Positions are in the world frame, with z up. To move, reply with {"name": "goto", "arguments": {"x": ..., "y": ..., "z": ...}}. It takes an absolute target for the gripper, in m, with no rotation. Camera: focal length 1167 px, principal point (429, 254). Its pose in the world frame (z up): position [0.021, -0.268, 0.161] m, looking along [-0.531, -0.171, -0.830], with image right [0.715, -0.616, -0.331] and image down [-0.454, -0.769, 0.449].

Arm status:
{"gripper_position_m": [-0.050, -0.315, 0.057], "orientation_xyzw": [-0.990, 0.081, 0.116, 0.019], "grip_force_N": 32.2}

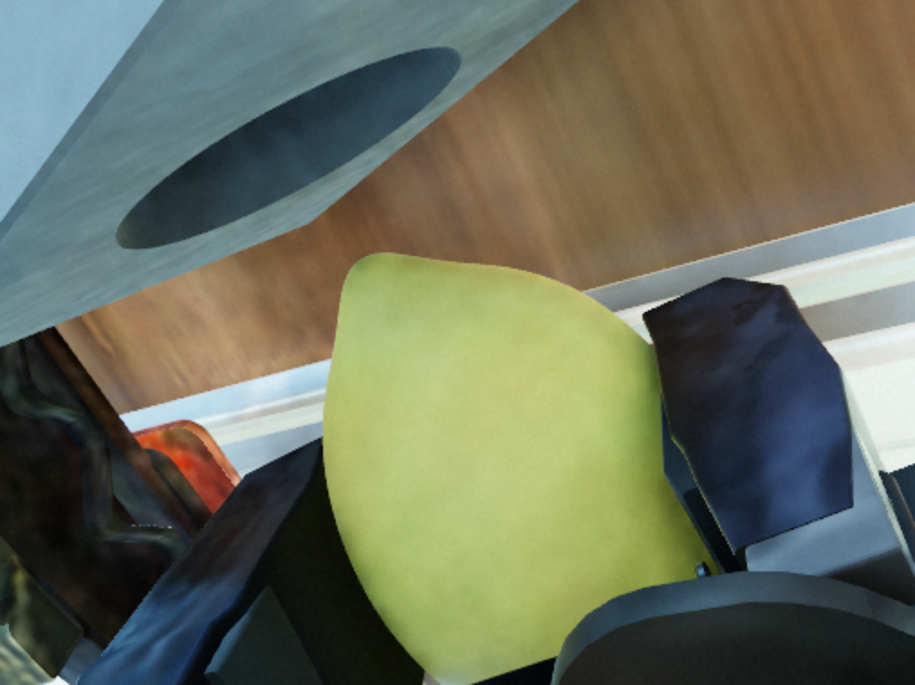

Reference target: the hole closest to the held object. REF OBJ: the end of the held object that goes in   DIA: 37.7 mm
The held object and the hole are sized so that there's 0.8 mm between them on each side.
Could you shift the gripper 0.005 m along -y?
{"name": "goto", "arguments": {"x": -0.050, "y": -0.320, "z": 0.057}}

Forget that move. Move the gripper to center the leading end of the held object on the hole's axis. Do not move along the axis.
{"name": "goto", "arguments": {"x": -0.048, "y": -0.314, "z": 0.060}}
